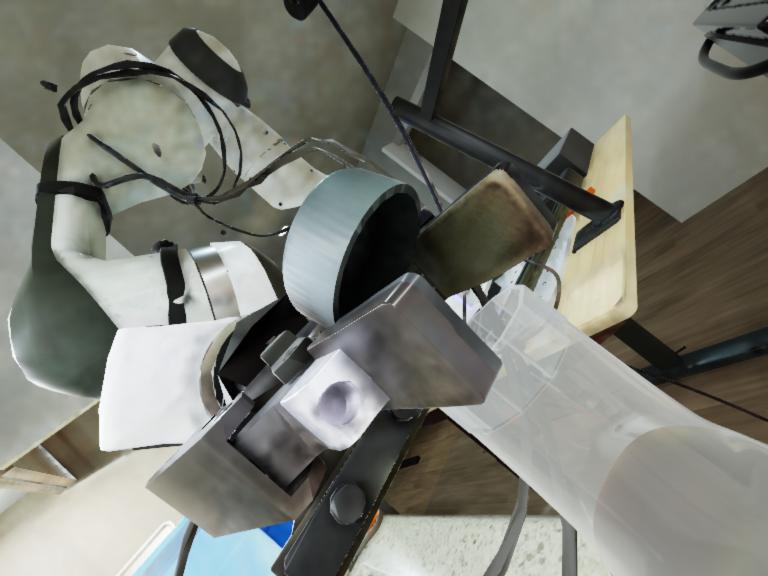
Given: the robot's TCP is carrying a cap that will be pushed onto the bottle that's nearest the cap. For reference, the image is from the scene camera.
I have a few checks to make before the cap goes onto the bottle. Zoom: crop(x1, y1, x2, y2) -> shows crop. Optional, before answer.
crop(280, 150, 590, 460)
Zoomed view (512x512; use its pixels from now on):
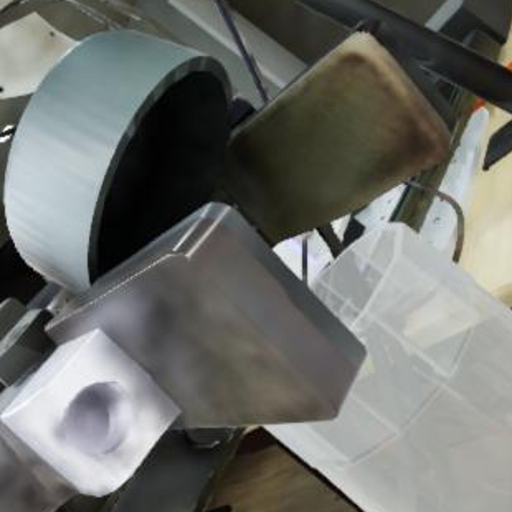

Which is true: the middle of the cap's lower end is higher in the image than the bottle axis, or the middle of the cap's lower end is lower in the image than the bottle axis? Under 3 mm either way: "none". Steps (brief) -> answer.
Leading end at (172, 192), bottle at (316, 313)
Gap along the axis ≈ 28.3 mm
Pushed straight on, it lands at (319, 309)
Its miss has a component of 4.6 px up in the image
Scale that way ≈ 6.73 px/mm
Offset = 4.6 / 6.73 = 0.7 mm
Answer: none

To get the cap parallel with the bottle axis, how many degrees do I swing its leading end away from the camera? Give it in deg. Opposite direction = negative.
17

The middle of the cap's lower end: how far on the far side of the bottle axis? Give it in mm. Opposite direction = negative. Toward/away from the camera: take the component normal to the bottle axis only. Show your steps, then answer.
Leading end at (172, 192), bottle at (316, 313)
Gap along the axis ≈ 28.3 mm
Pushed straight on, it lands at (319, 309)
Its miss has a component of 0.5 px away from the camera
Scale that way ≈ 1.65 px/mm
Offset = 0.5 / 1.65 = 0.3 mm
Answer: 0.3

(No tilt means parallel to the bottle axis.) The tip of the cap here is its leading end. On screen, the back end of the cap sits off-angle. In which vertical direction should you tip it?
Up
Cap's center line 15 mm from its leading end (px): (94, 158)
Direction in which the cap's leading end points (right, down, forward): [0.85, 0.39, -0.36]
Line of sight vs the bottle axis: 76°
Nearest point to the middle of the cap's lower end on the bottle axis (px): (169, 195)
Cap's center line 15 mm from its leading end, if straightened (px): (97, 132)
